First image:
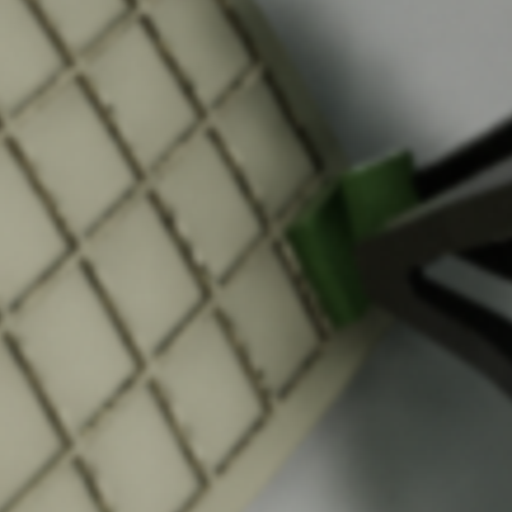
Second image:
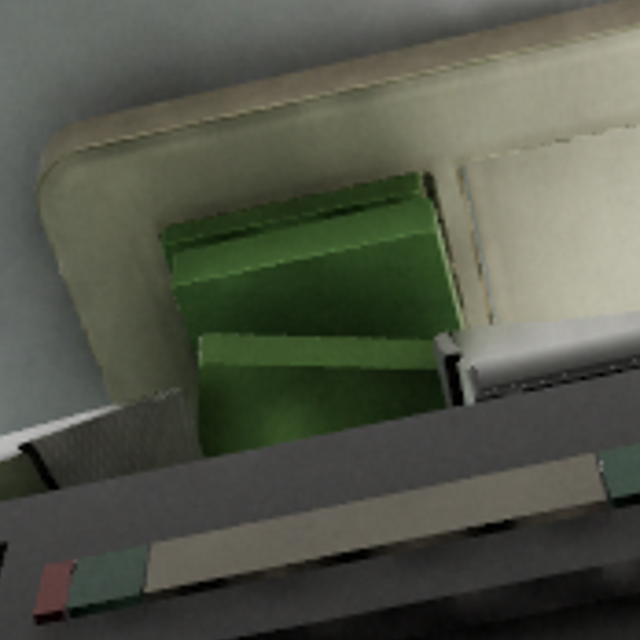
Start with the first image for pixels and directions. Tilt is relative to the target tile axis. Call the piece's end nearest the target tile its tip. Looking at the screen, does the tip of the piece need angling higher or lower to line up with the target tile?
Lower
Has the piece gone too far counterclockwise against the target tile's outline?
No
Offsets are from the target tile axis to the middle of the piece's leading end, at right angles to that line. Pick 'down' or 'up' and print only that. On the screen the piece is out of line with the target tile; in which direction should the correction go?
down
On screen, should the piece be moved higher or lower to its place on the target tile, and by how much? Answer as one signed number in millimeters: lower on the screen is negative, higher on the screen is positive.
-3.2 mm
